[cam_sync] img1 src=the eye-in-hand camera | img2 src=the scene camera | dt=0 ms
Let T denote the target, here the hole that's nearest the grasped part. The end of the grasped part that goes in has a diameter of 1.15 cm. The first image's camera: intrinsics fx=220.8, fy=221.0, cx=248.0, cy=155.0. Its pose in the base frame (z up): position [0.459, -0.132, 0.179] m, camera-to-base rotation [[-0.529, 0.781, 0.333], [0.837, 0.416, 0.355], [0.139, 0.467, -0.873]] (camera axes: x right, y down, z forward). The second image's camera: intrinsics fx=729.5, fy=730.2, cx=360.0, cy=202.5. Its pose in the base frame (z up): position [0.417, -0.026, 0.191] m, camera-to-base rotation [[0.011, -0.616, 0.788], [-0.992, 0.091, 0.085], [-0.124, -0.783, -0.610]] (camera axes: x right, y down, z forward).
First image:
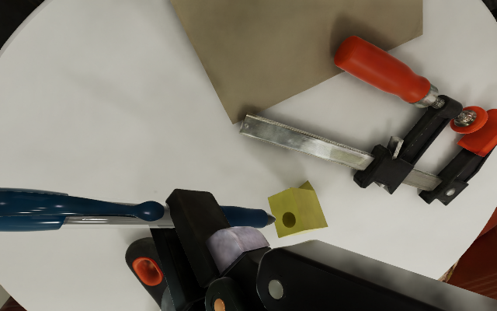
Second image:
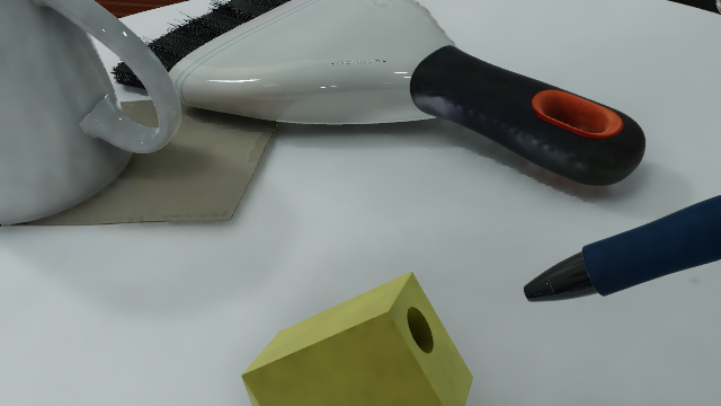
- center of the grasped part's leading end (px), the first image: (273, 219)
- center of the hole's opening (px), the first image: (288, 219)
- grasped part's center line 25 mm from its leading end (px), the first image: (251, 218)
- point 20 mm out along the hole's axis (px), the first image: (274, 220)
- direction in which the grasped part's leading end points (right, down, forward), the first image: [0.61, 0.24, 0.76]
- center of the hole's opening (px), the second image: (420, 329)
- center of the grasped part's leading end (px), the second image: (527, 294)
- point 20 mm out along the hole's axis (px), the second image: (492, 300)
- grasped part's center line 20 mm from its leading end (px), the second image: (613, 264)
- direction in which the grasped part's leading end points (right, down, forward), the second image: [-0.81, 0.37, 0.45]
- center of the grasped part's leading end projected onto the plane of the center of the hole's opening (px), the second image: (414, 340)
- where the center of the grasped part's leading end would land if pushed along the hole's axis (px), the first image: (295, 217)

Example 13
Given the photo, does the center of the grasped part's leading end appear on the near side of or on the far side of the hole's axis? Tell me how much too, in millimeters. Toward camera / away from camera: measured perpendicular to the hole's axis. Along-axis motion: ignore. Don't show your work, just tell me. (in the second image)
5.7 mm to the near side

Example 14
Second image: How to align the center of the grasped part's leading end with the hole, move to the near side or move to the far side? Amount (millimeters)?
5.7 mm to the far side

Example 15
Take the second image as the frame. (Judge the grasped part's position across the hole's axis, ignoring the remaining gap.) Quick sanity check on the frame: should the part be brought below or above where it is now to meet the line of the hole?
Above

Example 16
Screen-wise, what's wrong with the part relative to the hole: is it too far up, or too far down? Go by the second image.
It's too far down on the screen.

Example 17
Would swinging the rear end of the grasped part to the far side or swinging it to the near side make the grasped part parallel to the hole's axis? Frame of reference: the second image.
far side

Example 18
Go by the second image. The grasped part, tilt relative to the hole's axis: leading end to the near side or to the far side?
far side
